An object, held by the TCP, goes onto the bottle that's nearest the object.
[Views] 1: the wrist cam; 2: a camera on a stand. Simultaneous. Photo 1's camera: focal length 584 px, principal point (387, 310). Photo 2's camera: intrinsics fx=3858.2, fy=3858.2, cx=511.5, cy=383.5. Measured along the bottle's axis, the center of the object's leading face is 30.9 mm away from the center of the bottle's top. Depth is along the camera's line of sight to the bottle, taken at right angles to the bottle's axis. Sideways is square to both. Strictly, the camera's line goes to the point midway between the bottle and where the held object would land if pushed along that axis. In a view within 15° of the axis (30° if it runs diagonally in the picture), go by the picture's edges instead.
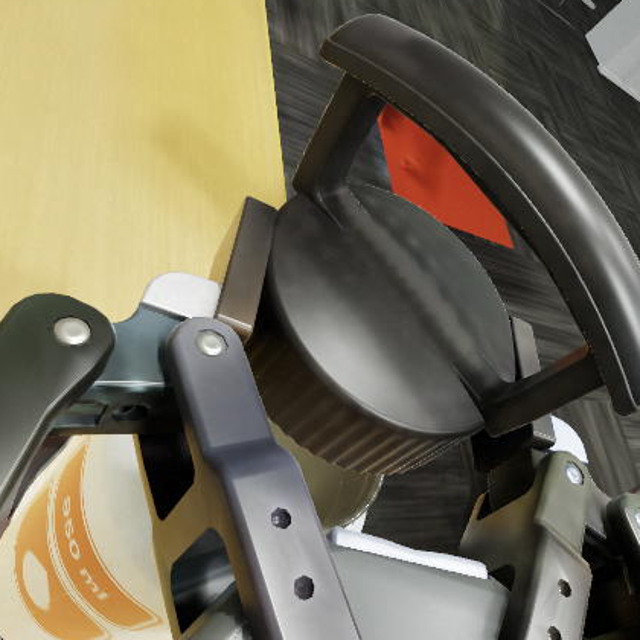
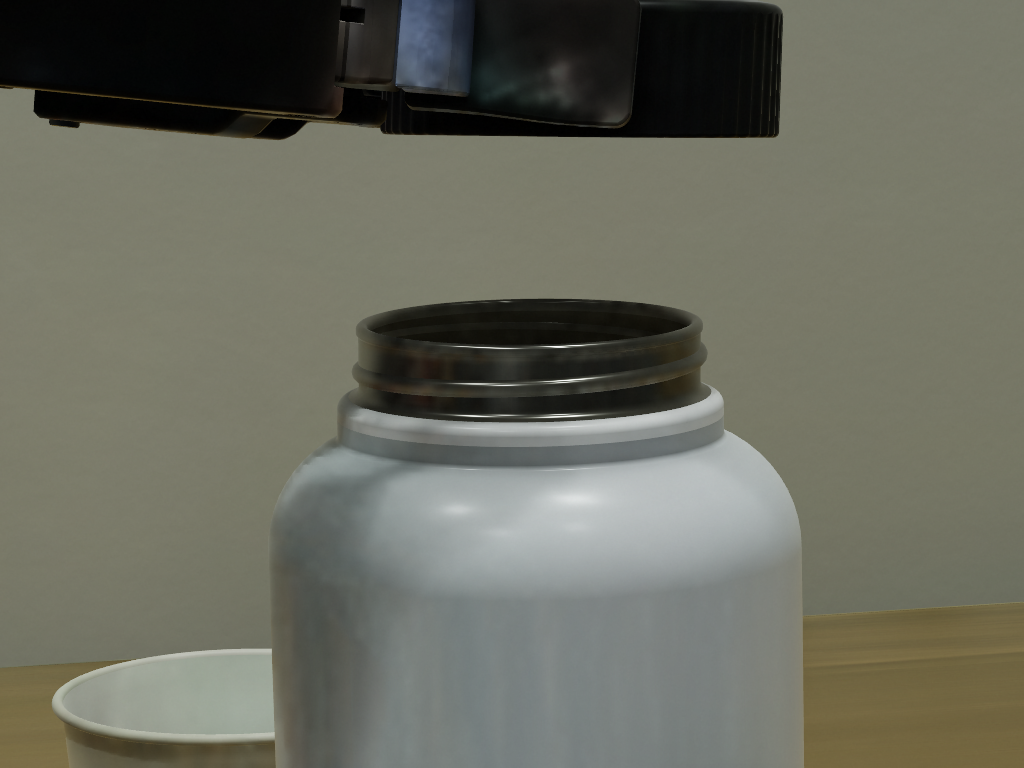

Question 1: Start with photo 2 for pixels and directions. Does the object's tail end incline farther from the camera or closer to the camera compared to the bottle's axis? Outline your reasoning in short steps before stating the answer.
Leading end at (579, 136)
10 mm back along its center line: (580, 77)
If it were straight, that would be at (579, 77)
The difference has a component of 0.4 px farther from the camera
At about 0.46 px/mm, that's 0.4 / 0.46 = 0.9 mm
Its tail end leans asin(0.9 / 10) = 5° that way, so its leading end points closer to the camera
=> farther

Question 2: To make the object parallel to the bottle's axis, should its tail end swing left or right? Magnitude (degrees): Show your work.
Leading end at (579, 136)
10 mm back along its center line: (580, 77)
If it were straight, that would be at (579, 77)
The difference has a component of 1.3 px right
At about 5.86 px/mm, that's 1.3 / 5.86 = 0.2 mm
Its tail end leans asin(0.2 / 10) = 1° that way, so its leading end points left
=> 1° left

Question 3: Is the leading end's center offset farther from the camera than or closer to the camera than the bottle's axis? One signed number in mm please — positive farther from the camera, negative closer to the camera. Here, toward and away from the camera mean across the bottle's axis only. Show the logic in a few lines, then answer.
Photo 2: leading end at (579, 136), bottle at (529, 320)
Photo 1: leading end at (355, 343), bottle at (307, 424)
Let g be the gap along the axis, d the offset away from photo 2's camera, and s the offset to the right in photo 2
s ≈ 8.9 mm
In photo 2 it looks 31.4 mm out along the axis: 0.99 g + 0.14 d = 31.4
In photo 1 it looks -10.4 mm across the axis (down is positive): -0.71 d - 0.71 s = -10.4
Solving: g = 30.9 mm, d = 5.7 mm
=> 5.7
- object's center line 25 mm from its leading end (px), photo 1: (411, 290)
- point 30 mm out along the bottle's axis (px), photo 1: (370, 383)
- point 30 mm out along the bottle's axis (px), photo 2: (527, 145)
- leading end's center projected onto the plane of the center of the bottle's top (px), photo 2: (581, 315)
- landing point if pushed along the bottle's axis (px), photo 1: (293, 389)

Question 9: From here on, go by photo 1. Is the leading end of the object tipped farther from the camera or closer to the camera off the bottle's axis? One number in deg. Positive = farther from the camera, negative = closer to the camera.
2

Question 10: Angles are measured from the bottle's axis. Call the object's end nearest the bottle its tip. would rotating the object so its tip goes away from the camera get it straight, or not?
no

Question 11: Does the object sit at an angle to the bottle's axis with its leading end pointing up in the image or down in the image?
down
